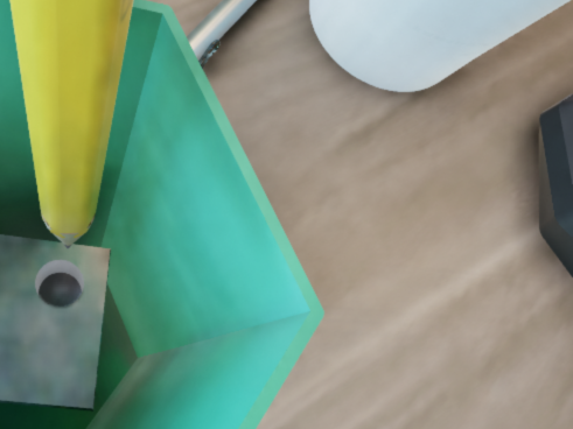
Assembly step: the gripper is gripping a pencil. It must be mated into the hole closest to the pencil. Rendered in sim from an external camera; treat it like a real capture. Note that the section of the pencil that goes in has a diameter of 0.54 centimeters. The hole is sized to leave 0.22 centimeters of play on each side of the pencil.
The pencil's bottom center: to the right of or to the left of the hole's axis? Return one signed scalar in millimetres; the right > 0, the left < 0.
1.4
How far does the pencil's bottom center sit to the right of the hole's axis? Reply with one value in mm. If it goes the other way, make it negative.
1.4
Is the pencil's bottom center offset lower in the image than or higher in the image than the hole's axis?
higher
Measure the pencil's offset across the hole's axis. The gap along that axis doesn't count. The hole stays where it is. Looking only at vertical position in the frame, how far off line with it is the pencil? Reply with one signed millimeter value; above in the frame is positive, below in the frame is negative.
+3.8 mm
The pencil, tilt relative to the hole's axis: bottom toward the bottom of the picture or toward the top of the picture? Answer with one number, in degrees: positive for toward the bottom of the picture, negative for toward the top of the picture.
0.9
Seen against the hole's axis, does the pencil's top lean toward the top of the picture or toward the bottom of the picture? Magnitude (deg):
up, 0.9°
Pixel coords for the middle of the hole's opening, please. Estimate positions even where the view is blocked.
x=59, y=283
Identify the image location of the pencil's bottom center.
x=67, y=247
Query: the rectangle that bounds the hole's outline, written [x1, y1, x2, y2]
[35, 259, 84, 307]
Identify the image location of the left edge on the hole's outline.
x=35, y=282
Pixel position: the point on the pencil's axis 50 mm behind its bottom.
x=71, y=14
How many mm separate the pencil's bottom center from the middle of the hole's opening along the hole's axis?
Unclear from nearly end-on: about 9 to 20 mm. A look from the side would settle it.
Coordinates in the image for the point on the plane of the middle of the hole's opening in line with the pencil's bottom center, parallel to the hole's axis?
x=67, y=264
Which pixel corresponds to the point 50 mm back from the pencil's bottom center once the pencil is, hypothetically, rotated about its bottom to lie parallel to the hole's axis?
x=75, y=24
